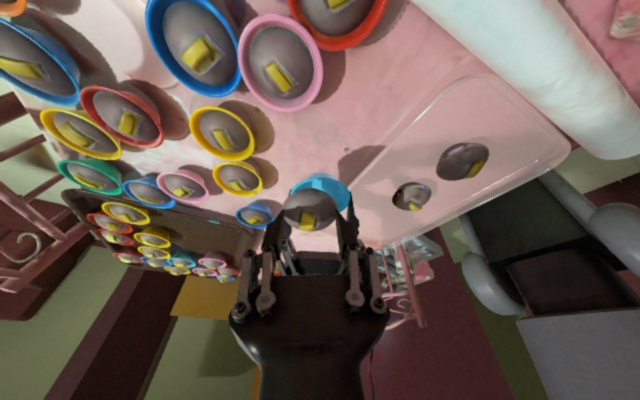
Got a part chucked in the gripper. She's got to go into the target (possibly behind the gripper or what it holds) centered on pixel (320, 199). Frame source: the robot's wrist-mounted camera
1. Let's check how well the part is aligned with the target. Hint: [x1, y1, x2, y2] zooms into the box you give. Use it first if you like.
[240, 150, 360, 270]
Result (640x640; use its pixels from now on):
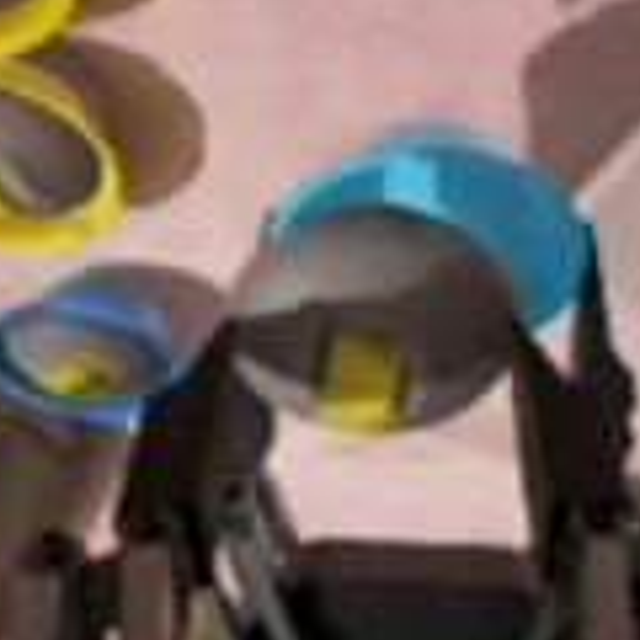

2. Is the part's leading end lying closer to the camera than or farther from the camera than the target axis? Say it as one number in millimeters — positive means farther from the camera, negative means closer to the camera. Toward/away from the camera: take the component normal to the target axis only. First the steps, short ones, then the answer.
Leading end at x=375, y=275, target at x=427, y=265
Gap along the axis ≈ 9.3 mm
Pushed straight in, it lands at x=377, y=243
Its miss has a component of 20.0 px closer to the camera
Scale that way ≈ 2.7 px/mm
Offset = 20.0 / 2.7 = 7.4 mm
Answer: -7.4

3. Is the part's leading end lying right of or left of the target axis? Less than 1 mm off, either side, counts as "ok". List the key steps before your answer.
Leading end at x=375, y=275, target at x=427, y=265
Gap along the axis ≈ 9.3 mm
Pushed straight in, it lands at x=377, y=243
Its miss has a component of 51.2 px left
Scale that way ≈ 4.28 px/mm
Offset = 51.2 / 4.28 = 12.0 mm
Answer: Left

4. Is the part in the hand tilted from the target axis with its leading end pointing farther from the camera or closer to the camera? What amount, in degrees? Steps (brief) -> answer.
If it were straight, the part would be seen about 52° from end-on
It's seen about 39° from end-on
Its tail end leans 52 - 39 = 13° closer to the camera, so its leading end points farther from the camera
Answer: 13 degrees farther
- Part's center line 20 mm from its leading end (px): x=375, y=335
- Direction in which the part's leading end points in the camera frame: [-0.04, -0.63, 0.78]
